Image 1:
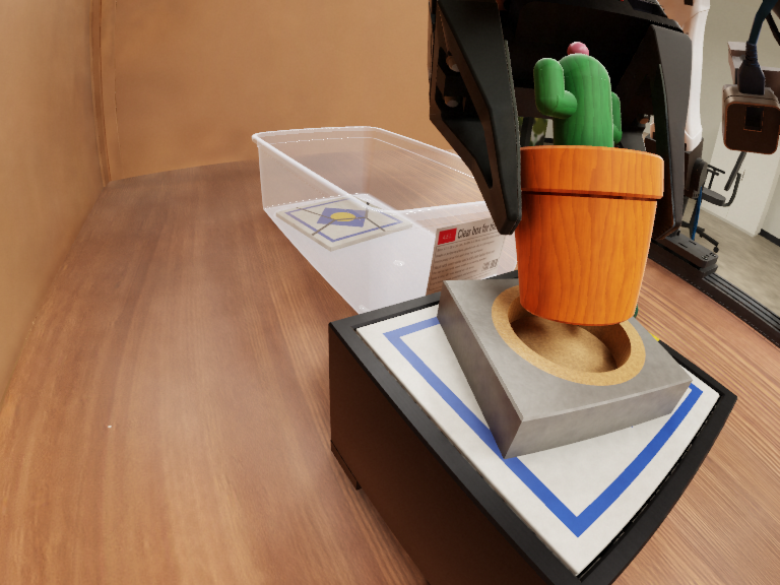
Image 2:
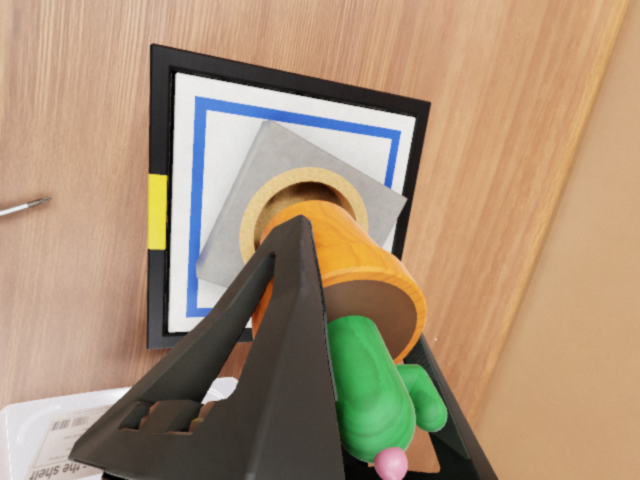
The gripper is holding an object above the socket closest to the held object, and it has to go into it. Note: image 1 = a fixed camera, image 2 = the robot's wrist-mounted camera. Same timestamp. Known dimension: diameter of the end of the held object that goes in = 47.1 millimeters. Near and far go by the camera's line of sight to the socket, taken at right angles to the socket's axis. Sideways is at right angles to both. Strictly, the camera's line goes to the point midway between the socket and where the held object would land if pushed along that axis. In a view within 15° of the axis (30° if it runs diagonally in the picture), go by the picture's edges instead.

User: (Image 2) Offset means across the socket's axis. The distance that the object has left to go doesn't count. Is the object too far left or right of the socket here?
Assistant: left
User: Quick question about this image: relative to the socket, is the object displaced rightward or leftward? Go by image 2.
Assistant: It's displaced leftward.
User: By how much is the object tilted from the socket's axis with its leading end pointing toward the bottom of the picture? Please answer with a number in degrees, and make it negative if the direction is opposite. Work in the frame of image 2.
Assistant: -17
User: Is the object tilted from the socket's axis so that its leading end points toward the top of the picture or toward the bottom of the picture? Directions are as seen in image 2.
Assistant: up
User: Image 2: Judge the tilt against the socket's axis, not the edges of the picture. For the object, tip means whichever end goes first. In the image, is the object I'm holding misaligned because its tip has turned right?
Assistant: Yes
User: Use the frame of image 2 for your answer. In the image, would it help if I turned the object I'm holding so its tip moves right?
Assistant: No
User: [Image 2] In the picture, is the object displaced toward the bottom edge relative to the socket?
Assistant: Yes
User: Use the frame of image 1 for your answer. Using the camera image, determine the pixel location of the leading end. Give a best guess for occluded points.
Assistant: [577, 307]
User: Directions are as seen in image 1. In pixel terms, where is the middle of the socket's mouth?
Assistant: [571, 326]
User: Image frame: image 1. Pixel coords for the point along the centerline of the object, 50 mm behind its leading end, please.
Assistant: [583, 170]
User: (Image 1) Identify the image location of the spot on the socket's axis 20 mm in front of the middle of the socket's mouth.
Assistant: [588, 281]
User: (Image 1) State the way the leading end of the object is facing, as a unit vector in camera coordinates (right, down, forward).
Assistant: [0.03, 0.97, 0.26]
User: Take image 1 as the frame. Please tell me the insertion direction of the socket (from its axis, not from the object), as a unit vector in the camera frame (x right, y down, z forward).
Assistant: [-0.08, 0.84, 0.53]
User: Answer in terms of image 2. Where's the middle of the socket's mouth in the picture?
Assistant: [307, 235]
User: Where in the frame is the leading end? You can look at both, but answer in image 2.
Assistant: [309, 243]
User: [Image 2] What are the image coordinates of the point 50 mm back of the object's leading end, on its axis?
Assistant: [340, 325]
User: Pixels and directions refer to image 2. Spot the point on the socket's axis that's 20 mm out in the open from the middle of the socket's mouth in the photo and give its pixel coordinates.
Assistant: [322, 248]
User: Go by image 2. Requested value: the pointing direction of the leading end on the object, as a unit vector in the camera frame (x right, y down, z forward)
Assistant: [-0.23, -0.55, 0.80]
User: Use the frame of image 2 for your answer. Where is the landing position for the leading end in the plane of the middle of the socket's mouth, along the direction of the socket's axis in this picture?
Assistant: [304, 238]
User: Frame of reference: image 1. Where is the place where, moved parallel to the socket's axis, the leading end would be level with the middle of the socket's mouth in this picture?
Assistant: [570, 323]
